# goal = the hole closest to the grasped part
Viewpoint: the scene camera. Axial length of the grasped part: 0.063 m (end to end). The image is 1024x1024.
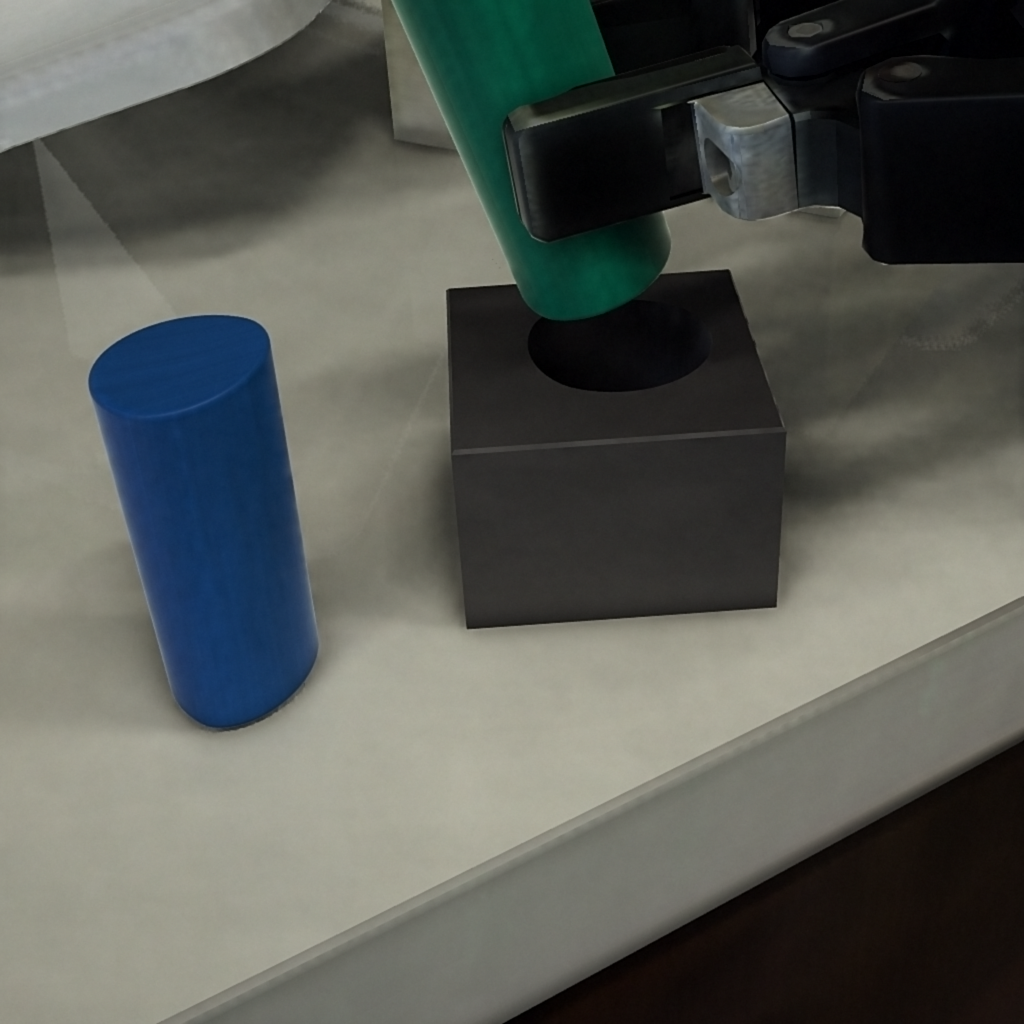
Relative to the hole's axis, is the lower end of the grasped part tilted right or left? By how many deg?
right, 16 degrees
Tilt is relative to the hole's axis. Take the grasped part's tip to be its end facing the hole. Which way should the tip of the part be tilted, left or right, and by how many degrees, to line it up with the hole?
Left, 16 degrees
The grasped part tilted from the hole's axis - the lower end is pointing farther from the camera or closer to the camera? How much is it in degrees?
farther, 11 degrees
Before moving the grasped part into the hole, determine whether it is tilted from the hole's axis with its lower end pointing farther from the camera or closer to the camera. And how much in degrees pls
farther, 11 degrees
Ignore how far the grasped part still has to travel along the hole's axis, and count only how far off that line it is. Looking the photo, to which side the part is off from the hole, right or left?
Left
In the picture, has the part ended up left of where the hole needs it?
Yes
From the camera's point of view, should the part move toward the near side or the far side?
Toward the far side.
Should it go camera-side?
No.
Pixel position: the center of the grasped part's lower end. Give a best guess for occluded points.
(594, 266)
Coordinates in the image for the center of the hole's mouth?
(617, 342)
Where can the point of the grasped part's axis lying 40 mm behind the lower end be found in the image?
(514, 66)
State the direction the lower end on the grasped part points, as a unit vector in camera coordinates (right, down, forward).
[0.34, 0.66, 0.68]
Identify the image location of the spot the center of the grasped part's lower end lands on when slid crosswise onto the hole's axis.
(616, 261)
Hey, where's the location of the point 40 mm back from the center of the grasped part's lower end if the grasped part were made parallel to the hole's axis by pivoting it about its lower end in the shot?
(588, 33)
